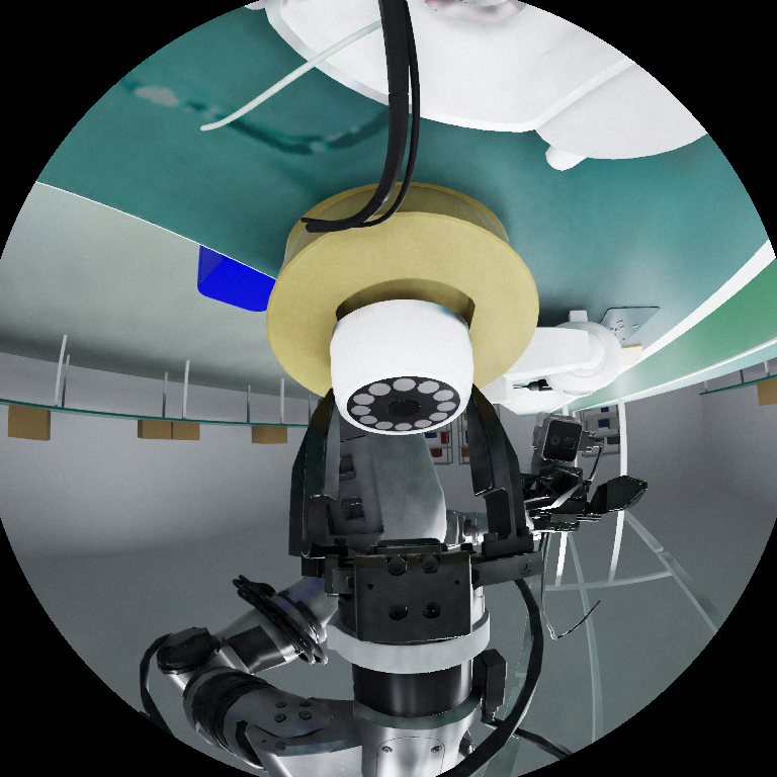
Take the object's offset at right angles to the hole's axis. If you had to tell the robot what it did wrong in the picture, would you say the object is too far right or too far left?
I'd say it's too far left.
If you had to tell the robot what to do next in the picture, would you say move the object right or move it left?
I'd say move it right.
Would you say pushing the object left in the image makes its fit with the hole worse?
Yes
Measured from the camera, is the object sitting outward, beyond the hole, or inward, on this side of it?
Outward
